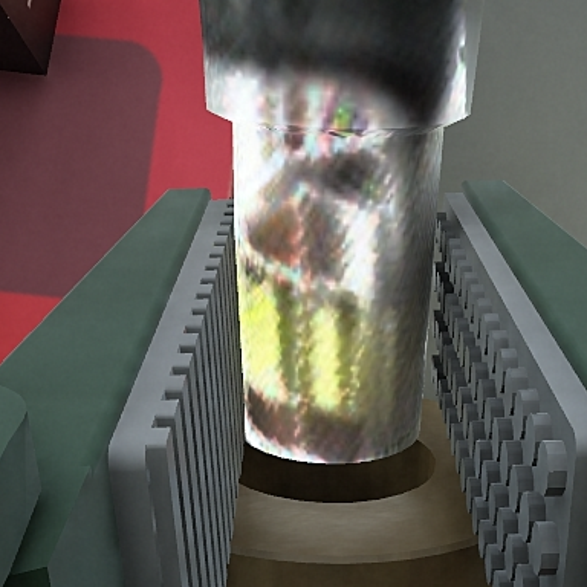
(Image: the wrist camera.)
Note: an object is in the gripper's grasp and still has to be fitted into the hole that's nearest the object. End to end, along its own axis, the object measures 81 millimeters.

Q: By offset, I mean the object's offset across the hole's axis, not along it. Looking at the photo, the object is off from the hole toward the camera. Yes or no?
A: Yes
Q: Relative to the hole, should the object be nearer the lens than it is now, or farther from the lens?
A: Farther
